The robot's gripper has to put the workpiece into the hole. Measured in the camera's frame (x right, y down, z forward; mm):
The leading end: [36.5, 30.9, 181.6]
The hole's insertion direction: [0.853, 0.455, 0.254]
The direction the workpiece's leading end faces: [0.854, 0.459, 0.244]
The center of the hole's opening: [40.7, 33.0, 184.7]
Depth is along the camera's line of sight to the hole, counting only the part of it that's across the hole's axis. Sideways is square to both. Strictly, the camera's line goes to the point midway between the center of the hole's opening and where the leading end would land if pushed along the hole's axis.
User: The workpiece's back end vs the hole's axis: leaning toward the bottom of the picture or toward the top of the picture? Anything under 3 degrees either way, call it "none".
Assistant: none
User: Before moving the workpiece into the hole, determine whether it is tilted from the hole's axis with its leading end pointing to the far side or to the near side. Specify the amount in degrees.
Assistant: near side, 0.6 degrees
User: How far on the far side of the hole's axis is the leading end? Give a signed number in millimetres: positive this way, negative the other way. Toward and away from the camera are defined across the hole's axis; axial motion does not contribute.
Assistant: -2
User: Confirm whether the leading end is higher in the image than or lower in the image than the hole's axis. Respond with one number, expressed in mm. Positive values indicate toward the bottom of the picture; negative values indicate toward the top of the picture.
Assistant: 0
